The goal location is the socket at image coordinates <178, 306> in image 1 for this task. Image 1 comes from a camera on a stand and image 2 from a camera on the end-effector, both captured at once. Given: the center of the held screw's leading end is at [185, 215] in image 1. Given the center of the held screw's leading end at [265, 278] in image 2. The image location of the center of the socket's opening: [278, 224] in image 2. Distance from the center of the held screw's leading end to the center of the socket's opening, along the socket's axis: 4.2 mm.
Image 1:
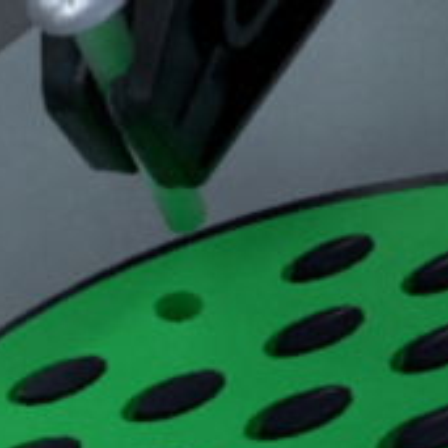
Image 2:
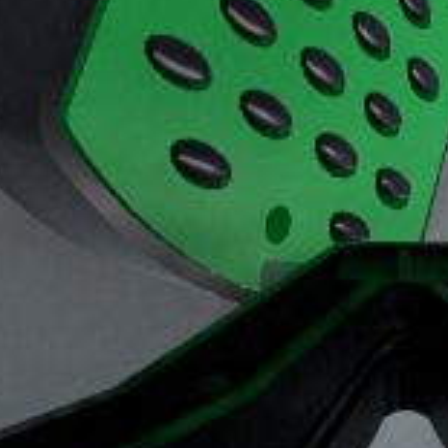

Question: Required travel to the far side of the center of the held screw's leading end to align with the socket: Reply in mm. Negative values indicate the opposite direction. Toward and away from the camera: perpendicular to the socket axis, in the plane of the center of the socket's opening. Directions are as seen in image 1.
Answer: -7.6

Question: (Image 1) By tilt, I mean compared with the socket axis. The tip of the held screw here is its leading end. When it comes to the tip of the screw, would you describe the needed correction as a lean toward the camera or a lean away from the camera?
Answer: Toward

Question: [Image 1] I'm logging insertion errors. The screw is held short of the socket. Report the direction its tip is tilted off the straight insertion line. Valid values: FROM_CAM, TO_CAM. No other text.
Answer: FROM_CAM

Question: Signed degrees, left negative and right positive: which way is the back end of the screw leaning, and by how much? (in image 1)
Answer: -13°

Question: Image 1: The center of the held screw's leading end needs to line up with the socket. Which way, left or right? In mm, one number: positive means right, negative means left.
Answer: -1.0

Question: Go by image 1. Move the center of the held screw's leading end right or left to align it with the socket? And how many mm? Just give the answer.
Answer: left, 1.0 mm

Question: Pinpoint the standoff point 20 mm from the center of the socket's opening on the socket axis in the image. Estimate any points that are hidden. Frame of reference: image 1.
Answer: [167, 99]

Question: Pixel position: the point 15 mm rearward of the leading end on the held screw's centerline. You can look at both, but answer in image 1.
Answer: [138, 112]

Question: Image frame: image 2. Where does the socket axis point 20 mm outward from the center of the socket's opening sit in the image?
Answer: [439, 260]

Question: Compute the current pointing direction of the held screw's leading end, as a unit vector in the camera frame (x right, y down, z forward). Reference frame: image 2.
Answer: [-0.99, -0.05, 0.13]

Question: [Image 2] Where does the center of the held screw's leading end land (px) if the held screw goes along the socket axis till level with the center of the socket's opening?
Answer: [235, 269]

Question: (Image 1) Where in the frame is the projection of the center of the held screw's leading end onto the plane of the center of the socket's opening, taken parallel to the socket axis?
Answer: [187, 254]

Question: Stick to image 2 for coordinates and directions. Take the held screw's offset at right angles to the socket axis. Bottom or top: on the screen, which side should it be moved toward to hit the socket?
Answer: top

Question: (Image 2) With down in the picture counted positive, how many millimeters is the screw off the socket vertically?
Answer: 5.7 mm

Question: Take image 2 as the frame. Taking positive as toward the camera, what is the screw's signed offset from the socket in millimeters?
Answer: +5.1 mm

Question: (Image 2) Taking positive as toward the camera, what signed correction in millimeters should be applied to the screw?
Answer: -5.1 mm
